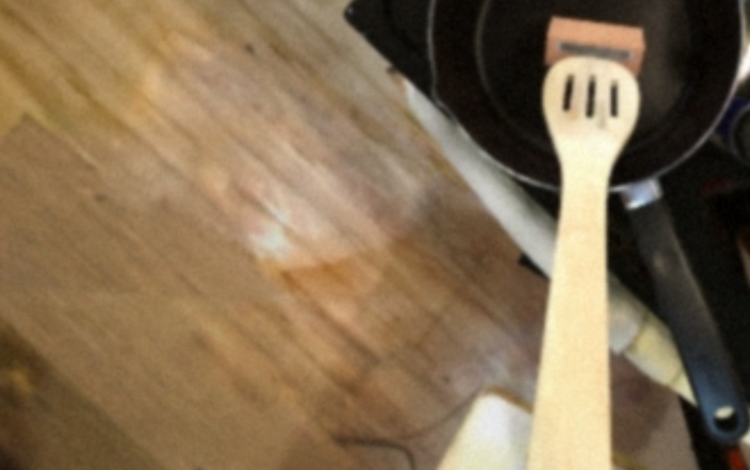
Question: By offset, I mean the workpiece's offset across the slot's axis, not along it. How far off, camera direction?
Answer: 4.7 mm too far from the camera.

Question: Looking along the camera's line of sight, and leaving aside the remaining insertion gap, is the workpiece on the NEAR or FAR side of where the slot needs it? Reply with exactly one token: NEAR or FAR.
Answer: FAR
